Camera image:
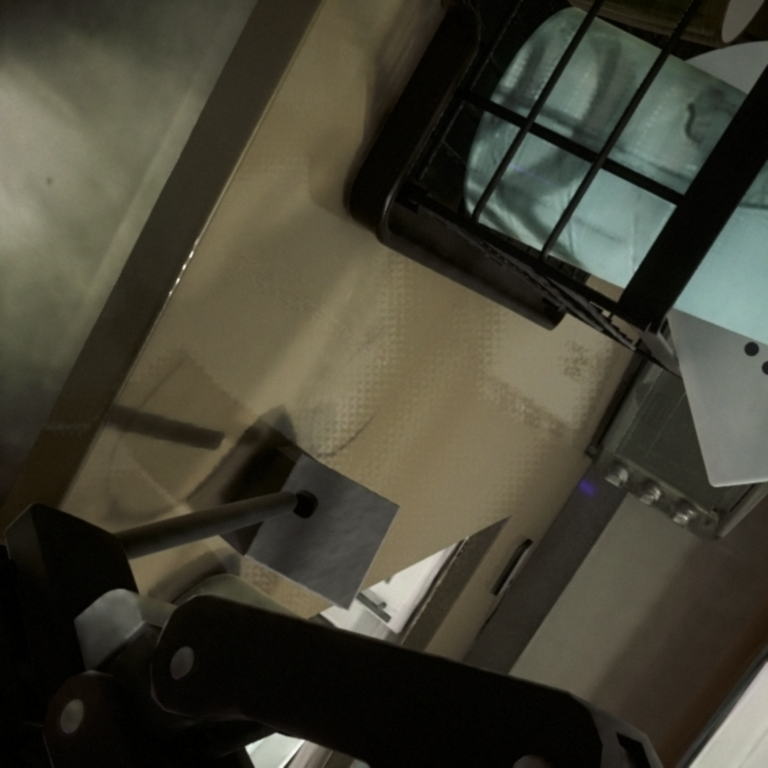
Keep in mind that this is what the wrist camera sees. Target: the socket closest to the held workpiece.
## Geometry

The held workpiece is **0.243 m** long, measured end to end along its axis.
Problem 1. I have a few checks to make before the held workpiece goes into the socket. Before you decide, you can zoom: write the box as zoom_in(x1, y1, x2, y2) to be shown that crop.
zoom_in(220, 450, 340, 570)
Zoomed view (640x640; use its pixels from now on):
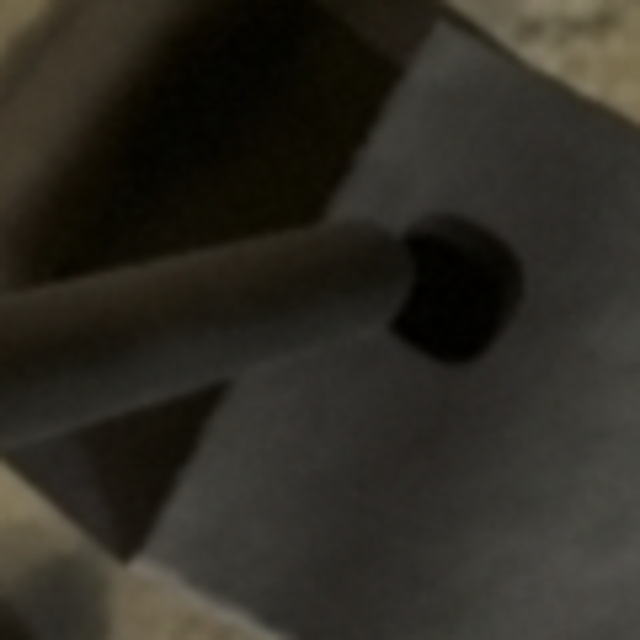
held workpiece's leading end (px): [365, 273]
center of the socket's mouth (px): [449, 287]
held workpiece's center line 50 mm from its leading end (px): [140, 335]
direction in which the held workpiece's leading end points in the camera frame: [0.15, 0.08, 0.99]
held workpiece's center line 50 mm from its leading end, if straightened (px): [424, 199]
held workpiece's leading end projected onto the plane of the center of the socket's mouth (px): [356, 285]
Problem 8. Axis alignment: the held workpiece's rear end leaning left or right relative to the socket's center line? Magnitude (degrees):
left, 19 degrees
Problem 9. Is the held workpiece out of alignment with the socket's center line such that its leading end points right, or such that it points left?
right
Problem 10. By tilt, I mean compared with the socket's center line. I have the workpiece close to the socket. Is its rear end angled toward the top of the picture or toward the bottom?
Bottom
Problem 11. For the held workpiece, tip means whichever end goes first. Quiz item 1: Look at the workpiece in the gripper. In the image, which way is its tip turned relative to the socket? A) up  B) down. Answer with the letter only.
A
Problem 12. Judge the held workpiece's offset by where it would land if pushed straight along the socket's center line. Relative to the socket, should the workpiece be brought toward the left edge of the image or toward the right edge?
It should be brought toward the right edge.
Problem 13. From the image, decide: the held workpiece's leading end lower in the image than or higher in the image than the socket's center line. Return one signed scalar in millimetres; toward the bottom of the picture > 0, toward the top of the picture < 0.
0
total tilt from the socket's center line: 22 degrees
